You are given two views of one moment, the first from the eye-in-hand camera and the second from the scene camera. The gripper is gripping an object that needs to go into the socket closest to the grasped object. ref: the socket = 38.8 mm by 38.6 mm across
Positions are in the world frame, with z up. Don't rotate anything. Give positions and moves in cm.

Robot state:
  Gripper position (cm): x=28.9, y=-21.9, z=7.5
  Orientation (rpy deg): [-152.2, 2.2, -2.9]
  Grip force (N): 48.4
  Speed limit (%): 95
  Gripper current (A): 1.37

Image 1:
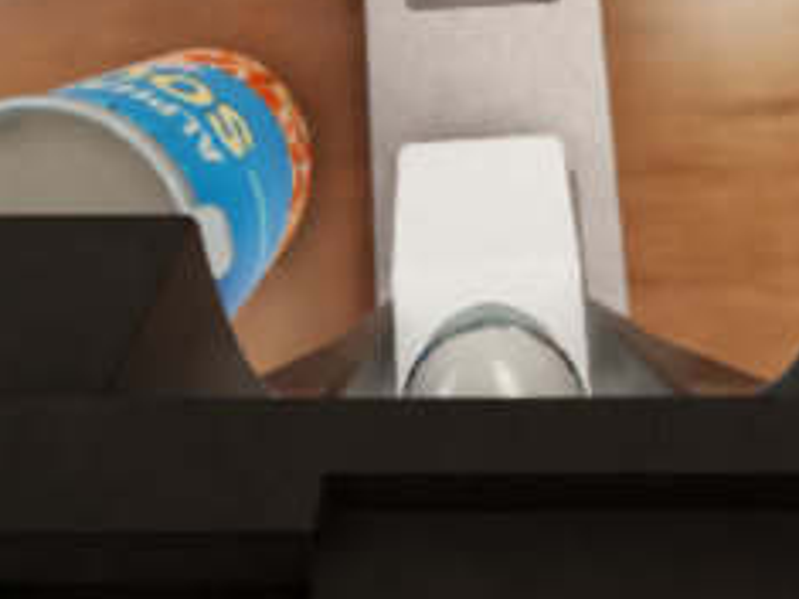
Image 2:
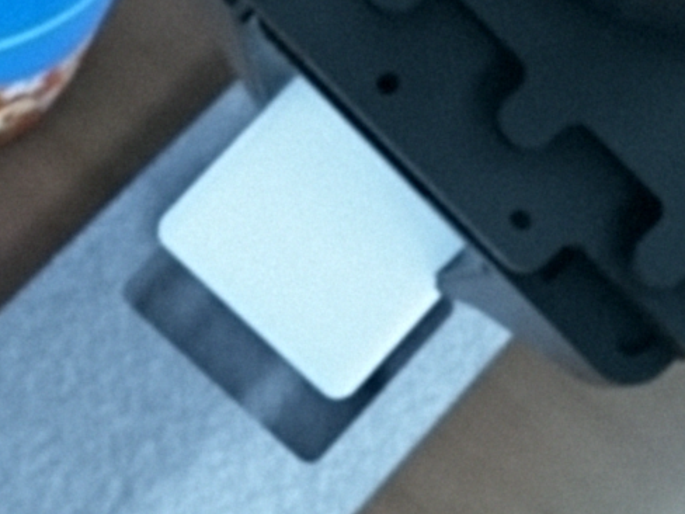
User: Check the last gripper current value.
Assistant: 1.37 A
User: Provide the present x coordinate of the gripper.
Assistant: 28.9
